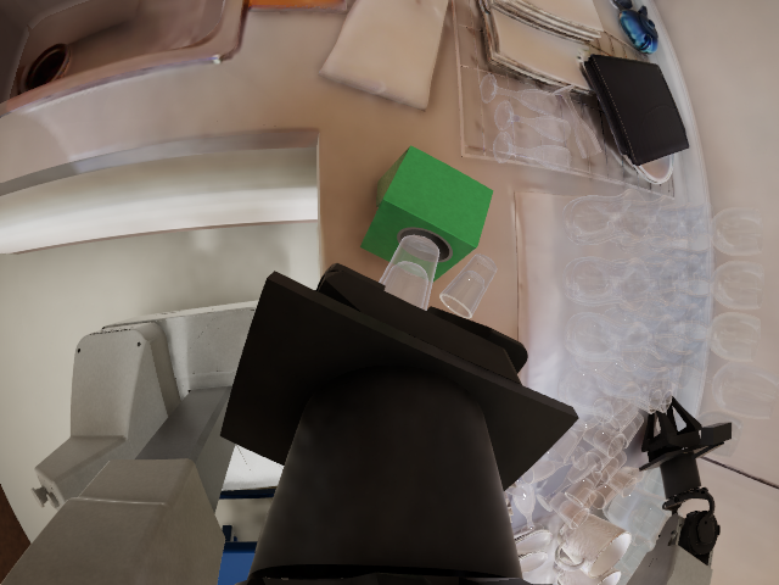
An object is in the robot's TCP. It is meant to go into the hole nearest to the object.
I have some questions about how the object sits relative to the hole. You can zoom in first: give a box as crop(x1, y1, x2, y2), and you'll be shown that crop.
crop(350, 190, 480, 320)
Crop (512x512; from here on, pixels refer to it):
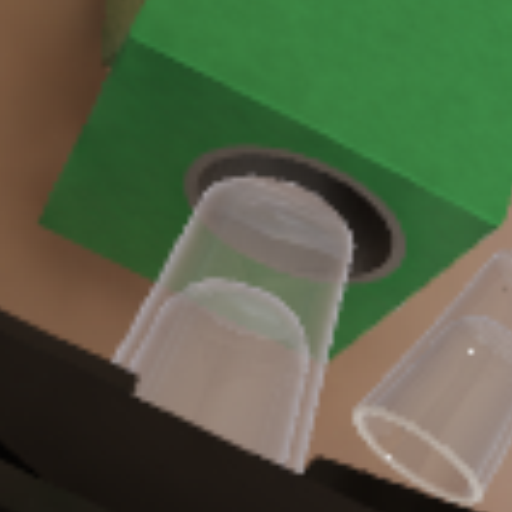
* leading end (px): (277, 224)
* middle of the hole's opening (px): (293, 218)
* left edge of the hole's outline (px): (197, 181)
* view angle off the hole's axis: 59.5°
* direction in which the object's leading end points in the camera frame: [0.34, -0.84, 0.43]
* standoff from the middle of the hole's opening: 2 mm
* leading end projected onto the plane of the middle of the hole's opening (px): (282, 212)
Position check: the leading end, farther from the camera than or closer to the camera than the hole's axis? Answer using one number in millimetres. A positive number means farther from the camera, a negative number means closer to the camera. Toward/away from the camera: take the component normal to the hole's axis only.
0
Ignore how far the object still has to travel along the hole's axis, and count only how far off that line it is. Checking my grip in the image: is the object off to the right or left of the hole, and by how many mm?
Left, 2 mm
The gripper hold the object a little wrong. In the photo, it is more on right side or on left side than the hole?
Left side
